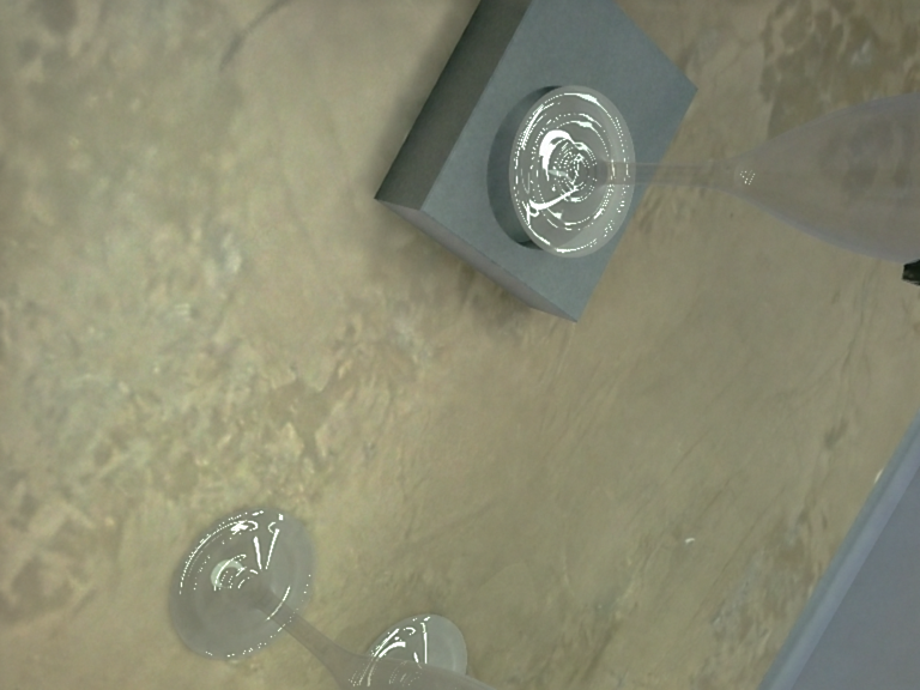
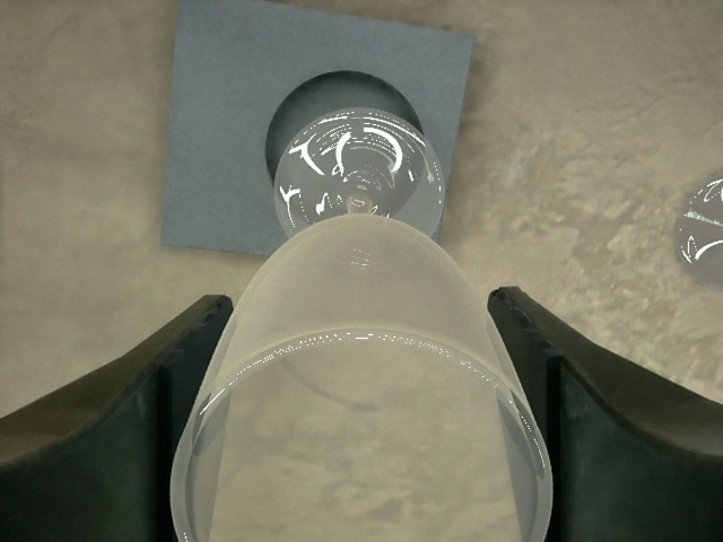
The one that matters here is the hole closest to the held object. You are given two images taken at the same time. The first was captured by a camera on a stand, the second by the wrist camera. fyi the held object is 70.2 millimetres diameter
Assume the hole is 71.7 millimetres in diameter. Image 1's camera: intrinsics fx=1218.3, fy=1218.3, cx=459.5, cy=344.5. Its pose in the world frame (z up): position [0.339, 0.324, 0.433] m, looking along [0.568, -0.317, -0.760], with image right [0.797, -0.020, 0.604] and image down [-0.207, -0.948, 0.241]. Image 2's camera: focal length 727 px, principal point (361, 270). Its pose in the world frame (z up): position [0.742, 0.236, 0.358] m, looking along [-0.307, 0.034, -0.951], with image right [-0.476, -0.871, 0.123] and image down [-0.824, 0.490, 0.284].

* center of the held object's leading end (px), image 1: (571, 172)
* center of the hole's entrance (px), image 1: (551, 169)
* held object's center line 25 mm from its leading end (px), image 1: (614, 173)
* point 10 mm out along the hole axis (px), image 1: (566, 172)
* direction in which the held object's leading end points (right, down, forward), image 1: [-0.63, -0.12, 0.77]
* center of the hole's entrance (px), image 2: (346, 153)
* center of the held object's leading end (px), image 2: (359, 193)
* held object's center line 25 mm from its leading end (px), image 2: (359, 207)
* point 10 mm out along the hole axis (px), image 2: (348, 157)
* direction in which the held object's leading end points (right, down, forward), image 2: [0.00, -0.31, 0.95]
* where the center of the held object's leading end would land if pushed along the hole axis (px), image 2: (352, 182)
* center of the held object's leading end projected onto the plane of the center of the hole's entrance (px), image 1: (528, 164)
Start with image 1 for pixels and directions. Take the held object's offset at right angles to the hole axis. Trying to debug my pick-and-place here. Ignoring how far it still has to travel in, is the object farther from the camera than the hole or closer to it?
Closer
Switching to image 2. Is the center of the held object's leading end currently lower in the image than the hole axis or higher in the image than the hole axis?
lower
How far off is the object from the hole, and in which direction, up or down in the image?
12.9 mm down
